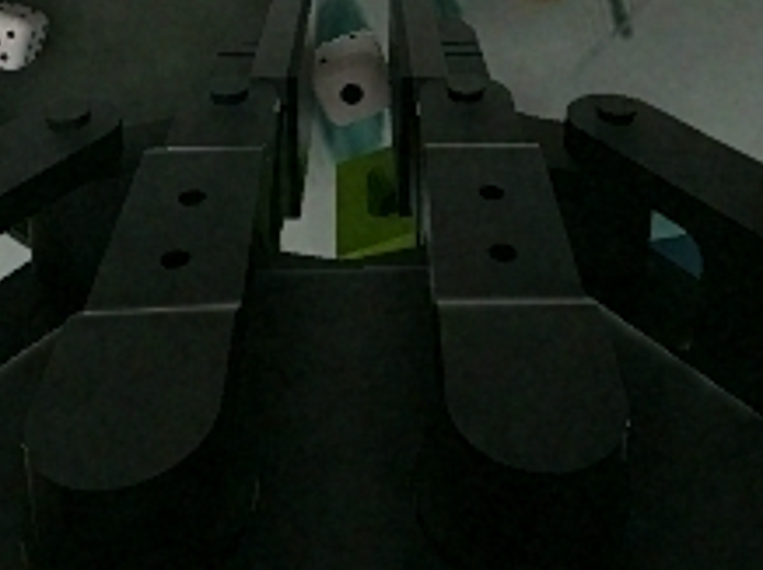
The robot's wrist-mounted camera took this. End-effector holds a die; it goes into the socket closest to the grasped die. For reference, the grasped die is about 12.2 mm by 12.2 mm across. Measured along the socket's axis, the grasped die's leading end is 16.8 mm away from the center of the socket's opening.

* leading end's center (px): (365, 105)
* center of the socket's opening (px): (402, 182)
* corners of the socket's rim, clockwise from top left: (365, 169), (435, 146), (443, 196), (367, 221)
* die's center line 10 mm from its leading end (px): (343, 58)
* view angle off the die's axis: 63°
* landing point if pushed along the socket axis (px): (398, 175)
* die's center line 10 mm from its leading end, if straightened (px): (345, 60)
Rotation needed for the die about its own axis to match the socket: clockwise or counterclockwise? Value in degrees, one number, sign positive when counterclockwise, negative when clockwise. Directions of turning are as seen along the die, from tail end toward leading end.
0
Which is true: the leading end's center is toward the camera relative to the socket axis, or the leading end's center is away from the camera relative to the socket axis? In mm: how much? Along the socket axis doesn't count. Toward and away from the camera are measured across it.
2.5 mm away
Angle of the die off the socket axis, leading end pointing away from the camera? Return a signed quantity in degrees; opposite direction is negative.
-6
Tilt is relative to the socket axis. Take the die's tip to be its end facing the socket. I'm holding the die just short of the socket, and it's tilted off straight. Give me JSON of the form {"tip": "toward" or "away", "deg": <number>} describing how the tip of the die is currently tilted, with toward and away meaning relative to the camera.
{"tip": "toward", "deg": 6}
